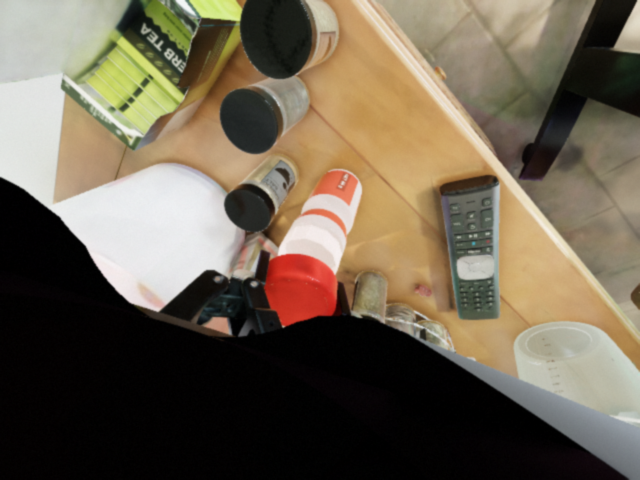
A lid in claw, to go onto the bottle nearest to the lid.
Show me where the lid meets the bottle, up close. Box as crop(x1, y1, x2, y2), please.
crop(240, 190, 380, 330)
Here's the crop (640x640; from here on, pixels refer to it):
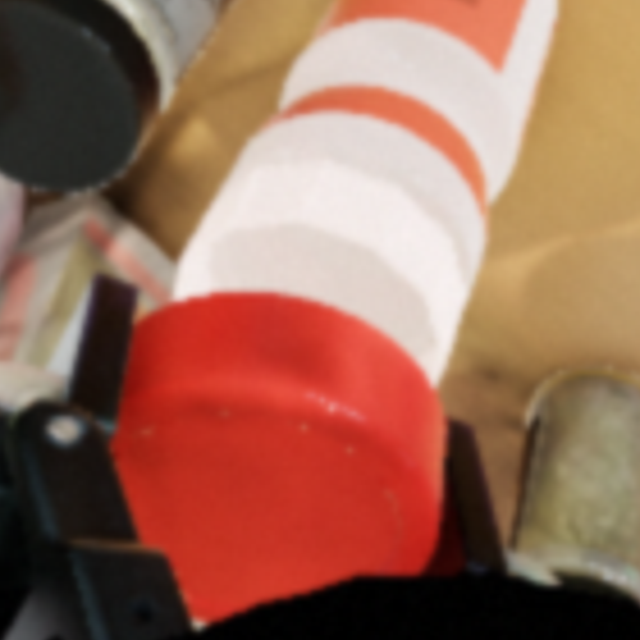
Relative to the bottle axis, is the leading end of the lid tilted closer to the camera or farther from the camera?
farther
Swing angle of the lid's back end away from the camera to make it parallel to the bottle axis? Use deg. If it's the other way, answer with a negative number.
4
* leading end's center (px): x=267, y=424
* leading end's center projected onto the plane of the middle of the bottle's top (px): x=307, y=330
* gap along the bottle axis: 22.3 mm
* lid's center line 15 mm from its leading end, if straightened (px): x=236, y=498
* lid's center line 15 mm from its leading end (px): x=253, y=499
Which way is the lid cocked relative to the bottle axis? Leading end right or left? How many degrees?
left, 9°
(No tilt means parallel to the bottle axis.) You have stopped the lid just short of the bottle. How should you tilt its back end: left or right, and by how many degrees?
Left, 9°
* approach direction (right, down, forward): [0.24, -0.59, 0.77]
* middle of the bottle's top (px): x=307, y=331
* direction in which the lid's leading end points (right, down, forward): [0.08, -0.60, 0.80]
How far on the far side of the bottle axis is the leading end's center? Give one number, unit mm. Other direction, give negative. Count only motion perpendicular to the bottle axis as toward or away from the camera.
-0.3
